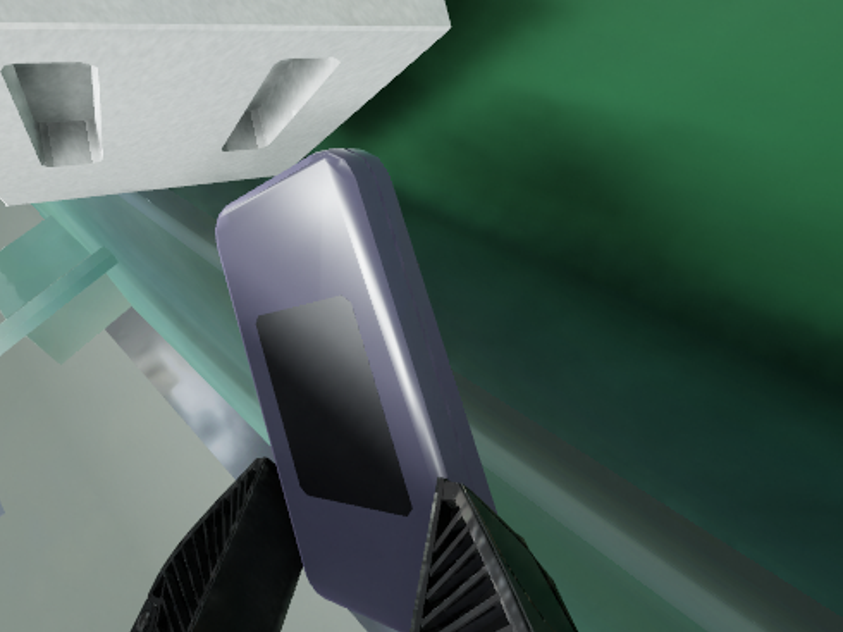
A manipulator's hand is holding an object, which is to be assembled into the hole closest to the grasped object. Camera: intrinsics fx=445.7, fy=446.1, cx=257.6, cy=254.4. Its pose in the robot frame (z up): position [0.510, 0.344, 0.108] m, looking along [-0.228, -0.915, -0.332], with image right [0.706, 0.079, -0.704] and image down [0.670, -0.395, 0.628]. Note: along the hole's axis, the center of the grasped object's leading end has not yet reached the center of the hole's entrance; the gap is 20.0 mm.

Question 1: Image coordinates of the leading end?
(282, 180)
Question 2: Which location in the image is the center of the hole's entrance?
(270, 113)
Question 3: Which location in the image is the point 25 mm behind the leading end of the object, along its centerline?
(309, 270)
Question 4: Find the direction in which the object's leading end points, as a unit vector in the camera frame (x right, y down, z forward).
[-0.27, -0.96, 0.11]
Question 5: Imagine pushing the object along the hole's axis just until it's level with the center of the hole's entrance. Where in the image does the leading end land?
(267, 108)
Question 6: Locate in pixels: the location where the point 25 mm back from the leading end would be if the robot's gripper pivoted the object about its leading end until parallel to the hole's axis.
(302, 272)
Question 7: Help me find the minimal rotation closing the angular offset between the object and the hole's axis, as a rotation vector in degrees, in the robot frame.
[0, -4, -2]
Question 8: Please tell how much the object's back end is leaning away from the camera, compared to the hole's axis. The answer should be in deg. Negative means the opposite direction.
-1
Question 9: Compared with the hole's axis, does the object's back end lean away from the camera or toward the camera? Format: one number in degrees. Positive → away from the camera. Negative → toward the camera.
-1
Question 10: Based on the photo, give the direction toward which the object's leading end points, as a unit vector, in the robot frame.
[-0.85, 0.26, -0.45]
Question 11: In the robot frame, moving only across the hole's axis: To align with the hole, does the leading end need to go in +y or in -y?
-y
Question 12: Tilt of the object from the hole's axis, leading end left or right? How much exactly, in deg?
Left, 4°
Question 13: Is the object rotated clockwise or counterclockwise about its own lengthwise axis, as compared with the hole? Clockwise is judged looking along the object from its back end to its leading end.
Clockwise
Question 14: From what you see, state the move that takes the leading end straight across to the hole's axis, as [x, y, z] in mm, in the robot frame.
[-0.1, -3.4, -1.8]
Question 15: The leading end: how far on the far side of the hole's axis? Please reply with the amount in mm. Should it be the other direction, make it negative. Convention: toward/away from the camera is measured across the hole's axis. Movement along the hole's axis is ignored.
-3.8
